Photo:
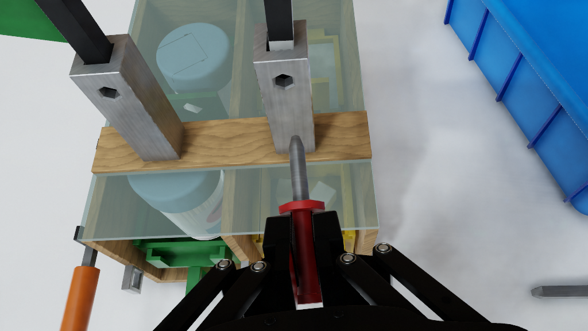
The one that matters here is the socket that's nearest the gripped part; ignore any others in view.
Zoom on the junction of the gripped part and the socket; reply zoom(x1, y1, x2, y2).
zoom(200, 70, 400, 270)
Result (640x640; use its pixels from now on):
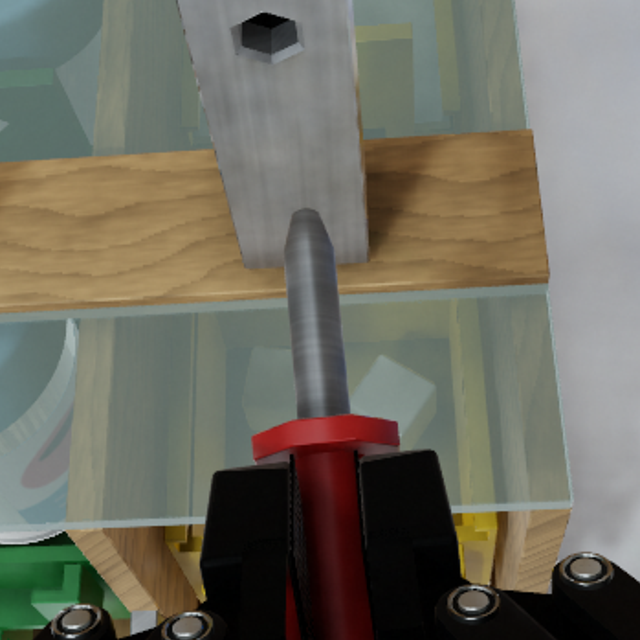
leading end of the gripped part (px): (305, 212)
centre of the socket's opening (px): (268, 38)
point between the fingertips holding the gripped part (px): (331, 487)
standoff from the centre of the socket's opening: 20.4 mm
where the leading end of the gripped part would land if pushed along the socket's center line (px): (302, 74)

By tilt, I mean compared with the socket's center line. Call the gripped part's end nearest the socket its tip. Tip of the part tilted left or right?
Left

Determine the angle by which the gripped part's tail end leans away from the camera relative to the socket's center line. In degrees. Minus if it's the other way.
+8

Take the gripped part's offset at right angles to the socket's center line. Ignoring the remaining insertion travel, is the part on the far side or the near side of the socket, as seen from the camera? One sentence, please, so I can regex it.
It is on the far side.

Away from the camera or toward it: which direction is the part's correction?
Toward the camera.
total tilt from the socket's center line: 9 degrees
